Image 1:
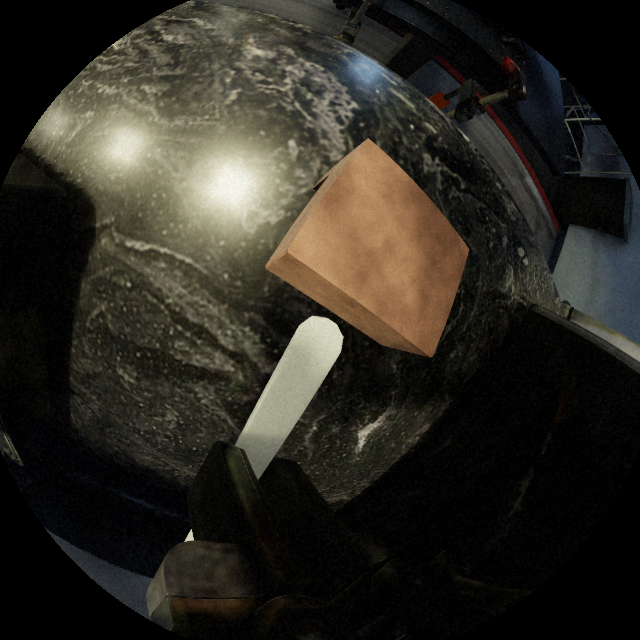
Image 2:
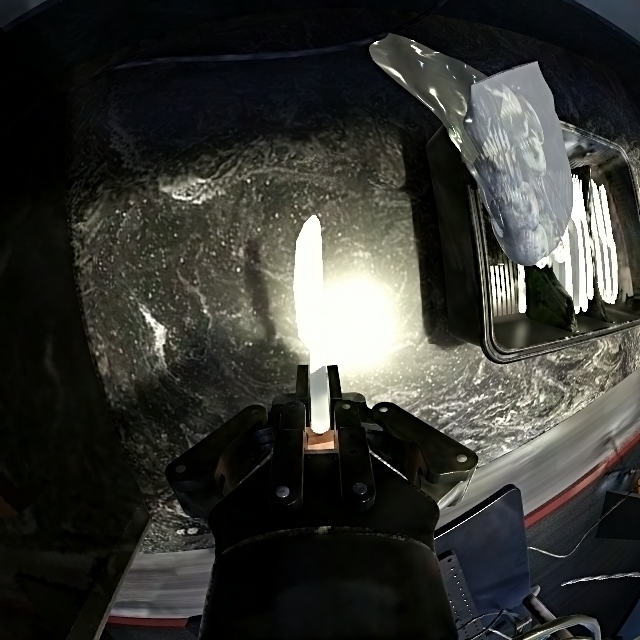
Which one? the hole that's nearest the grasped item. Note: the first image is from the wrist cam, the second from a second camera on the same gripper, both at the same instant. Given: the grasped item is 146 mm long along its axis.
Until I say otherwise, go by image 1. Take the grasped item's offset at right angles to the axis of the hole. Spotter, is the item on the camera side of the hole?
Yes

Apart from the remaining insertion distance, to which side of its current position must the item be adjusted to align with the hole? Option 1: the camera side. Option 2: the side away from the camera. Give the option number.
2

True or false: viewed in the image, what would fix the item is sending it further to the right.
True

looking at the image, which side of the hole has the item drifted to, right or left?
left
